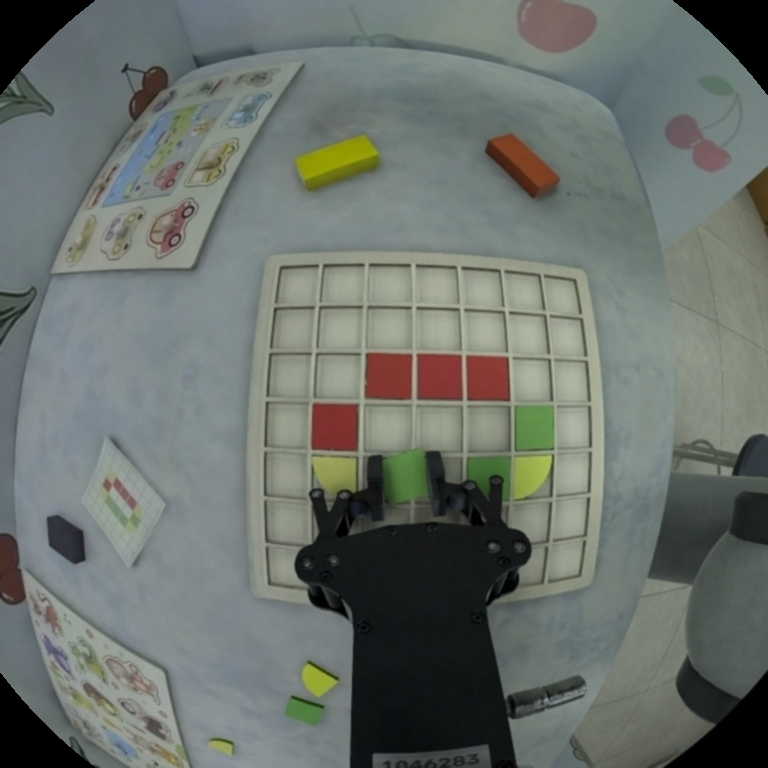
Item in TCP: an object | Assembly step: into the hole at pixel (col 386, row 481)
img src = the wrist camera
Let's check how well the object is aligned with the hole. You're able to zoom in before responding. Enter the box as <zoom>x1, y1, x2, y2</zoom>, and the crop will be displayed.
<zoom>320, 390, 480, 550</zoom>
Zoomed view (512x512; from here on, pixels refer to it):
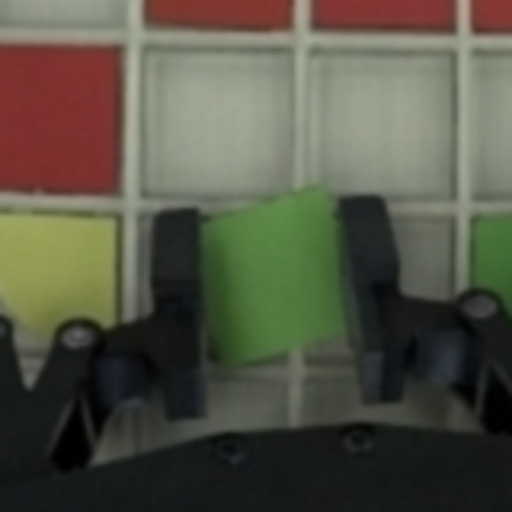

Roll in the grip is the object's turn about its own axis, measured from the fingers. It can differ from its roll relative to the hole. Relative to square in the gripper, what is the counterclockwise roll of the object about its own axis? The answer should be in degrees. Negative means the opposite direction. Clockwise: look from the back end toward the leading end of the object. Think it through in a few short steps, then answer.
Across its leading end, its midline runs from (202, 296) to (344, 253)
Square in the fingers, that would run from (199, 280) to (347, 269)
So it's rolled about 13° counterclockwise
Answer: 13

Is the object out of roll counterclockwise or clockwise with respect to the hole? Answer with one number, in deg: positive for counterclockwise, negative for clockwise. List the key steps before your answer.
Across its leading end, its midline runs from (202, 296) to (344, 253)
Matched to the hole, that would run from (199, 274) to (347, 275)
So it's rolled about 18° counterclockwise
Answer: 18

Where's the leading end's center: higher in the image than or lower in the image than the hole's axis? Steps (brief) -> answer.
Leading end at (273, 275), hole at (214, 291)
Gap along the axis ≈ 0.4 mm
Pushed straight in, it lands at (273, 275)
Its miss has a component of 16.0 px up in the image
Scale that way ≈ 5.63 px/mm
Offset = 16.0 / 5.63 = 2.8 mm
Answer: Higher

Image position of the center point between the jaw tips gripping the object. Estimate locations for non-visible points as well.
(271, 251)

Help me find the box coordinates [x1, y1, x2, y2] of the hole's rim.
[136, 213, 292, 366]

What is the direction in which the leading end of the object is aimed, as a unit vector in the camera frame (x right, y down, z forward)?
[0.03, 0.16, 0.99]

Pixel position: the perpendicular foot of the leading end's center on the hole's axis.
(214, 291)
